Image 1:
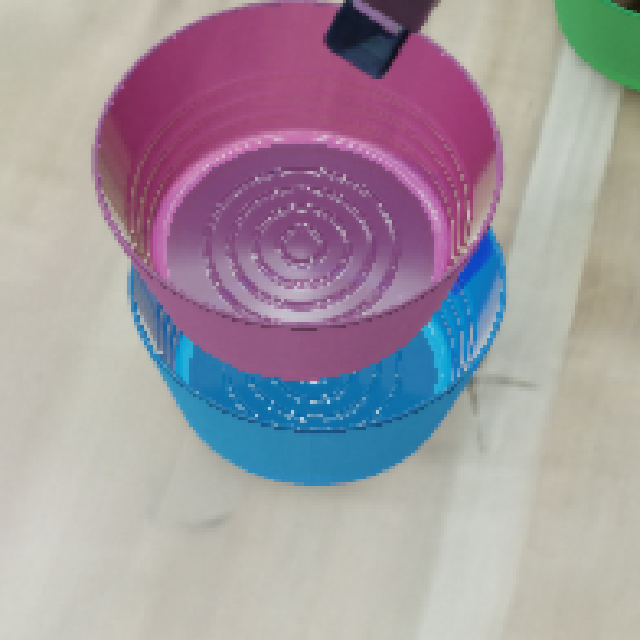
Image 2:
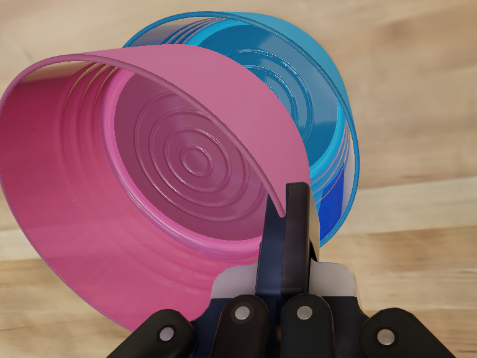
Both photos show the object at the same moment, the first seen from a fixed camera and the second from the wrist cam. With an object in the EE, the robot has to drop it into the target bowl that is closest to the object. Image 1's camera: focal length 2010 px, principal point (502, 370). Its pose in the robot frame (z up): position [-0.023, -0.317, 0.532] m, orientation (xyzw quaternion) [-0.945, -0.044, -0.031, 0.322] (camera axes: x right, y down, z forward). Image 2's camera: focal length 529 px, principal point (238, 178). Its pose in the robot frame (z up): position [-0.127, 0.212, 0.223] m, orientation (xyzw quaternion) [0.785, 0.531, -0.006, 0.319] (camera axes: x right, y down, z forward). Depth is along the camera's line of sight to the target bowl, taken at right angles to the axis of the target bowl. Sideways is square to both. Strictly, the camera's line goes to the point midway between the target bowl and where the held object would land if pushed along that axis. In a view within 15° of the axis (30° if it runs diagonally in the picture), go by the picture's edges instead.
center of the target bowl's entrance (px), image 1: (318, 277)
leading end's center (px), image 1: (301, 252)
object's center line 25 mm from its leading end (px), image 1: (301, 205)
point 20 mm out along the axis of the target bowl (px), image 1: (319, 235)
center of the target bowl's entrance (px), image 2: (220, 153)
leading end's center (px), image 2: (200, 156)
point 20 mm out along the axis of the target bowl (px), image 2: (201, 176)
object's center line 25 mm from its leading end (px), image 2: (168, 189)
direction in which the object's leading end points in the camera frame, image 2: [0.43, -0.52, 0.74]
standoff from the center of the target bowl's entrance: 12 mm
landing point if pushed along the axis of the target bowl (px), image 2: (212, 143)
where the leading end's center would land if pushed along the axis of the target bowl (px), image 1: (301, 278)

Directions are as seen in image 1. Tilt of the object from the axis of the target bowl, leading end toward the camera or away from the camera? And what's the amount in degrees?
6° away

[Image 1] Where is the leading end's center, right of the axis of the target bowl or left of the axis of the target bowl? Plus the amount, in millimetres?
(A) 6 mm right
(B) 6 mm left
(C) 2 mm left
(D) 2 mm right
B

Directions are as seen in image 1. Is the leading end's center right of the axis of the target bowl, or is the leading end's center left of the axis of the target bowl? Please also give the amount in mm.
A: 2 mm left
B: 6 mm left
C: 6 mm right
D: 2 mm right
B

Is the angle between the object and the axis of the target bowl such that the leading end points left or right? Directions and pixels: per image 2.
right

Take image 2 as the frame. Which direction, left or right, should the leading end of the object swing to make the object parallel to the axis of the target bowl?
left
